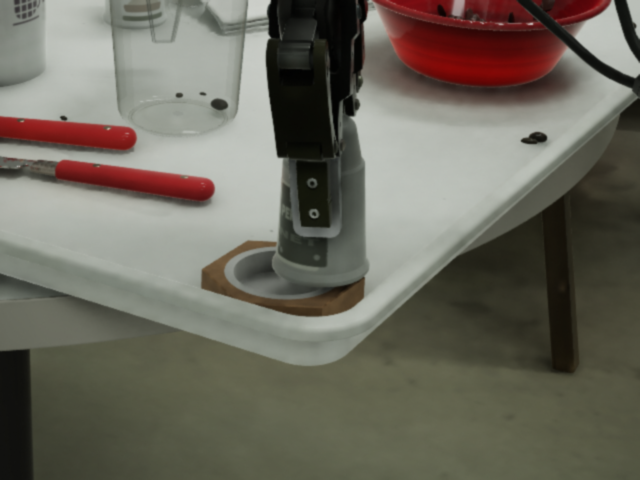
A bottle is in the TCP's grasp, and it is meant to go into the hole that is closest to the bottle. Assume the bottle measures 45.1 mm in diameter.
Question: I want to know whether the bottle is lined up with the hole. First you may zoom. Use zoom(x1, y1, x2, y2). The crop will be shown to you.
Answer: zoom(160, 80, 450, 370)
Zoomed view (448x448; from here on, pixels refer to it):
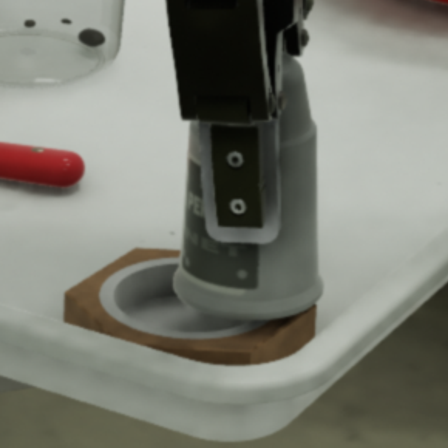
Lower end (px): [248, 288]
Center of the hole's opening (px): [190, 296]
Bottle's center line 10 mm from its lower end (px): [249, 258]
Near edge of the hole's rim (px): [188, 332]
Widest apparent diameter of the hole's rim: 154 px
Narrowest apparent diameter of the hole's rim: 69 px
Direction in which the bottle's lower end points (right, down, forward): [-0.03, 0.91, 0.41]
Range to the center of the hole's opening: 81.0 cm
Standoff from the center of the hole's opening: 3.0 mm
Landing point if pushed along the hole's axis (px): [247, 297]
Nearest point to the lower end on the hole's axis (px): [190, 287]

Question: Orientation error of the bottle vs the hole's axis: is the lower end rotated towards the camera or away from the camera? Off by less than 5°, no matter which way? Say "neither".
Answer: neither

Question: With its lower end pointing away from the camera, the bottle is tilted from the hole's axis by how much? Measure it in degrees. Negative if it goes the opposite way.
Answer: -1.2

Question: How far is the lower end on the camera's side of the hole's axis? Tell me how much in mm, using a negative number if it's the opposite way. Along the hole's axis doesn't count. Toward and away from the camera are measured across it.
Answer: -1.4

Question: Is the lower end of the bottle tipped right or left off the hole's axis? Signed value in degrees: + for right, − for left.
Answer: +0.9

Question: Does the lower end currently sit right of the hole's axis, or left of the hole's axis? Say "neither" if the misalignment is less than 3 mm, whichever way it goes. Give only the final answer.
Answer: Right

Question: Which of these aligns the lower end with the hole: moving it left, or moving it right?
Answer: Left
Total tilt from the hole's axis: 1.5°
